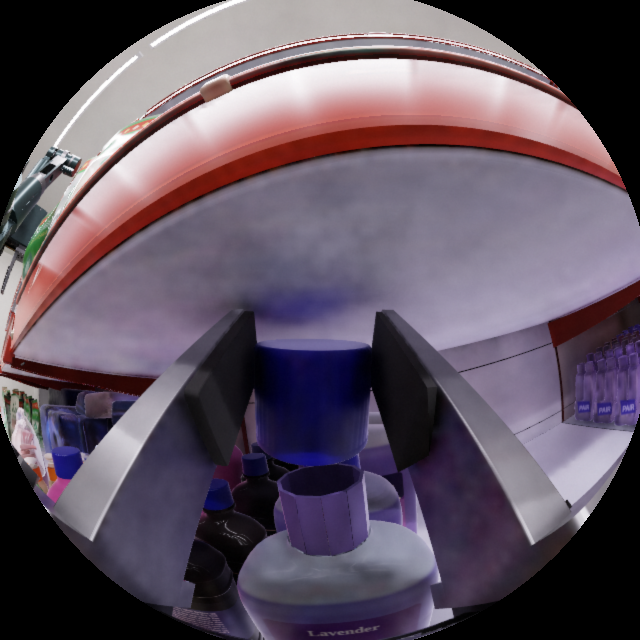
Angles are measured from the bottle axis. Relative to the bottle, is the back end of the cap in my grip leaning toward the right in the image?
Yes

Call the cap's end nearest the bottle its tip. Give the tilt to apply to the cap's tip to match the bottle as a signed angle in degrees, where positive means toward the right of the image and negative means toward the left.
+7.2°

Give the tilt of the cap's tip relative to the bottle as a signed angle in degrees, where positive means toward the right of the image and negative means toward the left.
-7.2°

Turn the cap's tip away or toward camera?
toward

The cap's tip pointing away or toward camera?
away

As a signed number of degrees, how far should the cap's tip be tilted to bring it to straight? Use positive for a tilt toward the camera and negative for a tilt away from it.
+16.1°

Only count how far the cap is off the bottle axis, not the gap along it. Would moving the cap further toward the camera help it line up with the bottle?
No

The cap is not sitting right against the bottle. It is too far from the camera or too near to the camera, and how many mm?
Too near to the camera, by 3.2 mm.

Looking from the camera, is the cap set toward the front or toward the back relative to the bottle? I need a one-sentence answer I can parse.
It is set toward the front.
